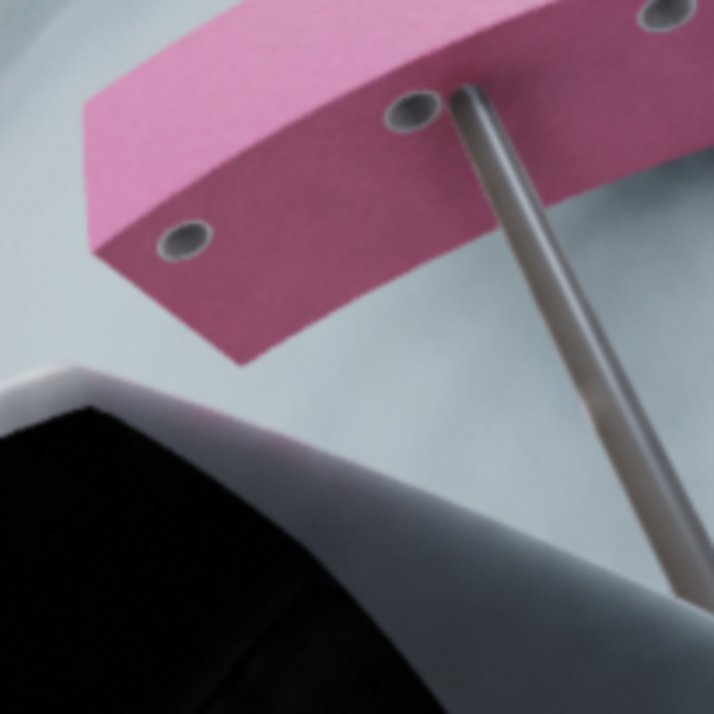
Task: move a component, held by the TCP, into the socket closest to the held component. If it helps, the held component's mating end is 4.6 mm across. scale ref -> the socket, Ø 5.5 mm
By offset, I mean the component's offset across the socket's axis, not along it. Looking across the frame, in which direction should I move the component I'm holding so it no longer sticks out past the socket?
To the left.

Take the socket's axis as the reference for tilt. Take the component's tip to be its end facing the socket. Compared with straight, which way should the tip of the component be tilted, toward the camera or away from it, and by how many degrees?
Away from the camera, 3°

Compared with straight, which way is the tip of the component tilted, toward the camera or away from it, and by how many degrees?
Toward the camera, 3°

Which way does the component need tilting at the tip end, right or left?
Right

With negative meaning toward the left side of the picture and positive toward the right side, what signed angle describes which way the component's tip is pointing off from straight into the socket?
-5°

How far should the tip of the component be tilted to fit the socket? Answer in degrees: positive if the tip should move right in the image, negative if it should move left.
+5°
